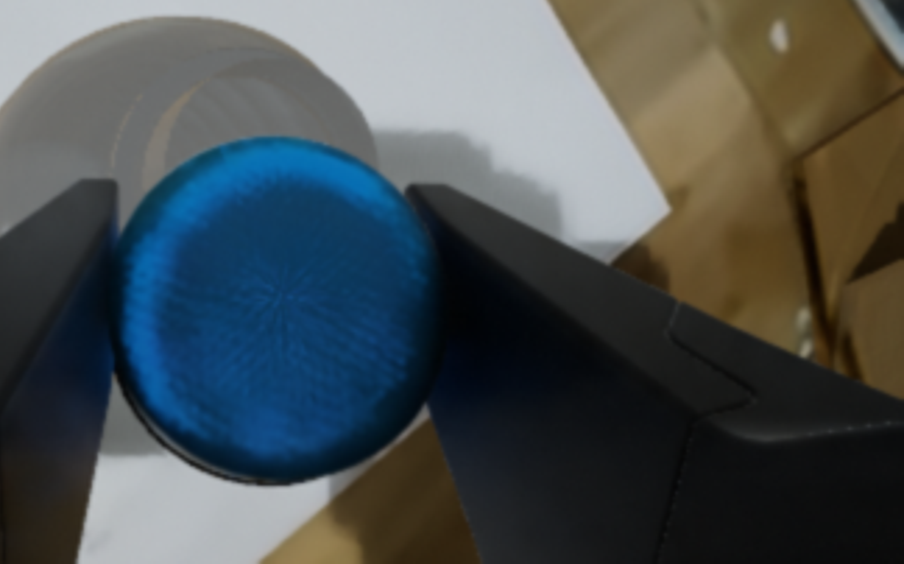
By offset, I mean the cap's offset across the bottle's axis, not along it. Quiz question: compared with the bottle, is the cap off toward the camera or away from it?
Toward it
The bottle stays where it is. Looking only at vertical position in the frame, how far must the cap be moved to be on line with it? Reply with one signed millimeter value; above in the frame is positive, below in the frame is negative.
+16 mm
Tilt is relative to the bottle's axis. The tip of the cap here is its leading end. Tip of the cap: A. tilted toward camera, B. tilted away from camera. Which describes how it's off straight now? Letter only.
B
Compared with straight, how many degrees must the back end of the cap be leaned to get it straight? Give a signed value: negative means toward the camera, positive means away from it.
+15°
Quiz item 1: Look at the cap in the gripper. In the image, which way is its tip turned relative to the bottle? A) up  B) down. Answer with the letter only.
B
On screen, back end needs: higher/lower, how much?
Lower, 13°
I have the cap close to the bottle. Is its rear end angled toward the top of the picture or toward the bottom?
Top
